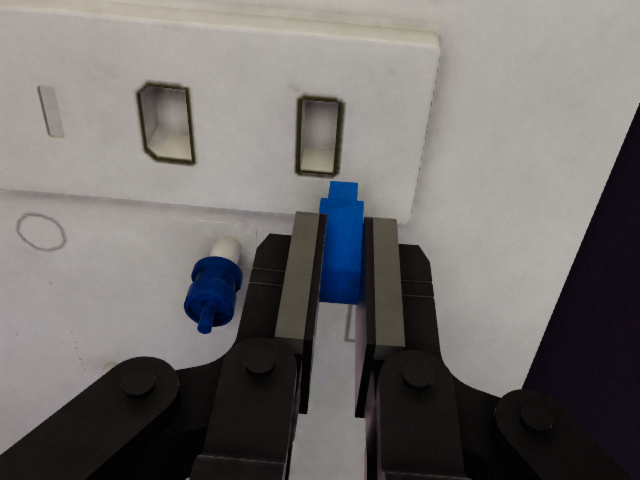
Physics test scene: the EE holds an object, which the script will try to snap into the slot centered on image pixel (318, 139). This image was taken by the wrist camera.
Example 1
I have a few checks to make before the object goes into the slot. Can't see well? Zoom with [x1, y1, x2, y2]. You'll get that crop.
[220, 30, 500, 310]
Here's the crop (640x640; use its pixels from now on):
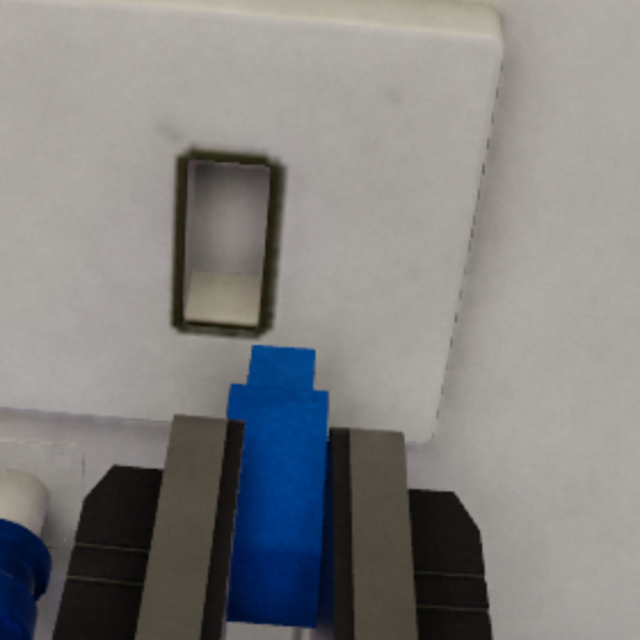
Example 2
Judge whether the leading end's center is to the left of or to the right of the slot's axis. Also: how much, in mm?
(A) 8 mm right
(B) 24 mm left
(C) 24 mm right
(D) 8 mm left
A
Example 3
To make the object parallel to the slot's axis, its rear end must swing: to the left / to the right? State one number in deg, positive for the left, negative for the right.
0
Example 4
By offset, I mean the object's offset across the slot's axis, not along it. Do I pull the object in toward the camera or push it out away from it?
Pull it in toward the camera, 11 mm.
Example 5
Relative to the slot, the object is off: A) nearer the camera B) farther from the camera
B
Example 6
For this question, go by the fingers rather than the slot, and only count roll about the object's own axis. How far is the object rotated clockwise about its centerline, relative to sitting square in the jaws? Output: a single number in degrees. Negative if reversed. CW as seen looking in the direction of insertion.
-3
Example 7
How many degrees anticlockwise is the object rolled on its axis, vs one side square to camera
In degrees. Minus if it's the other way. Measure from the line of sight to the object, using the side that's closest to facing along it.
+2
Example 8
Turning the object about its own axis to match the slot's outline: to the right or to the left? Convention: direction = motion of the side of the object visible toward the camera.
Right
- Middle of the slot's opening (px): (224, 249)
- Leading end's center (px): (281, 416)
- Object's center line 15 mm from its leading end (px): (274, 510)
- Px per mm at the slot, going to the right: 9.5
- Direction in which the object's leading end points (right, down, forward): [0.07, -0.64, 0.76]
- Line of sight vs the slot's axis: 32 degrees
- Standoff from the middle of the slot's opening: 13 mm
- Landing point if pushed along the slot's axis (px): (286, 345)
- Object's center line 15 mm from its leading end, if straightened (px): (274, 511)
